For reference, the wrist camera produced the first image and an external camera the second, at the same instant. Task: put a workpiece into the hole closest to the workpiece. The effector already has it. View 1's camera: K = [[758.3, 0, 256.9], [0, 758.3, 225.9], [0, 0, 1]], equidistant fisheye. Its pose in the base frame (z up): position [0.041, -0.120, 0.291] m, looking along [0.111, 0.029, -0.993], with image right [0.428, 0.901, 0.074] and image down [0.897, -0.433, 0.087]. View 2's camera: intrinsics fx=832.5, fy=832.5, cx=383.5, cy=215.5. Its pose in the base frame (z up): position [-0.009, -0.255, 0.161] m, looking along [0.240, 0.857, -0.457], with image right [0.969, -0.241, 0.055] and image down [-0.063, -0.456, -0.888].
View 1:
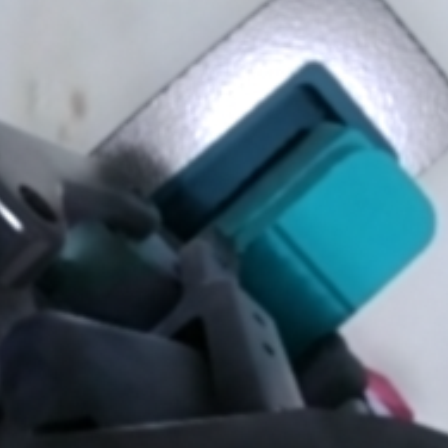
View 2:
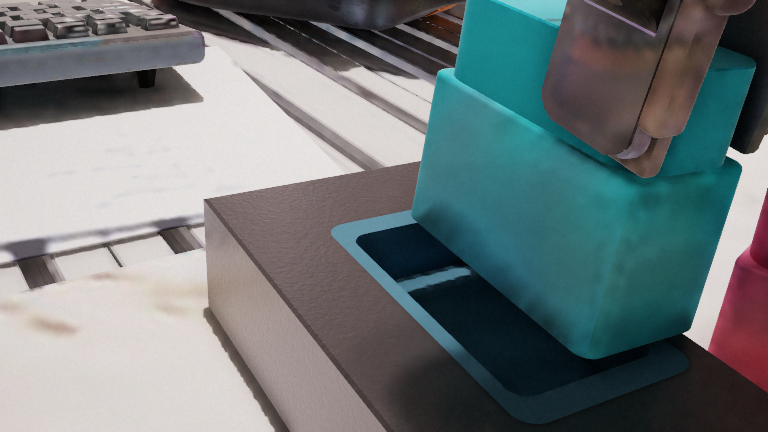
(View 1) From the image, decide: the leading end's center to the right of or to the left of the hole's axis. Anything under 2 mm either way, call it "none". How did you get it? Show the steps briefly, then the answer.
Leading end at (282, 229), hole at (260, 195)
Gap along the axis ≈ 4.0 mm
Pushed straight in, it lands at (281, 228)
Its miss has a component of 20.6 px to the right
Scale that way ≈ 3.29 px/mm
Offset = 20.6 / 3.29 = 6.3 mm
=> right
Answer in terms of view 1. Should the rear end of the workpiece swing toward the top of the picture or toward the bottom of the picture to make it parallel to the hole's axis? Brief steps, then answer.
Leading end at (282, 229)
50 mm back along its center line: (310, 264)
If it were straight, that would be at (305, 249)
The difference has a component of 15.0 px toward the bottom of the picture
At about 4.25 px/mm, that's 15.0 / 4.25 = 3.5 mm
Its rear end leans asin(3.5 / 50) = 4° that way, so its leading end points toward the top of the picture
=> up
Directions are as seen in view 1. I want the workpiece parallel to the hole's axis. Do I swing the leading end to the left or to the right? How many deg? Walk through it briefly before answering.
Leading end at (282, 229)
50 mm back along its center line: (310, 264)
If it were straight, that would be at (305, 249)
The difference has a component of 4.6 px to the right
At about 4.24 px/mm, that's 4.6 / 4.24 = 1.1 mm
Its rear end leans asin(1.1 / 50) = 1° that way, so its leading end points to the left
=> 1 deg right
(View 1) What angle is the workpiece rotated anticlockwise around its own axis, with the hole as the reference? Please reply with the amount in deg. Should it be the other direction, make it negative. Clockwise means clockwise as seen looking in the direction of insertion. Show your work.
Across its leading end, its midline runs from (203, 301) to (362, 157)
Matched to the hole, that would run from (201, 299) to (364, 159)
So it's rolled about 2° anticlockwise
=> 2
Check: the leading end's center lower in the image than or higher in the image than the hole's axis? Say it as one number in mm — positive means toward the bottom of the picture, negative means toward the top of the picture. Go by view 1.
10.2
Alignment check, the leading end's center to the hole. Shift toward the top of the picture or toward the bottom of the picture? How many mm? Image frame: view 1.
10.2 mm up
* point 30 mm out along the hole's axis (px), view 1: (269, 200)
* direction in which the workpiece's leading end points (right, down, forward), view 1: [-0.10, -0.16, 0.98]
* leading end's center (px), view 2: (539, 266)
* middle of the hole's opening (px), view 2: (490, 288)
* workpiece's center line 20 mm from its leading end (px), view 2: (559, 186)
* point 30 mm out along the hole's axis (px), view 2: (506, 166)
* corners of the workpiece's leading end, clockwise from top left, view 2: (404, 212), (507, 196), (698, 329), (584, 364)
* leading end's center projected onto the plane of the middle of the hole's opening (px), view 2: (537, 281)
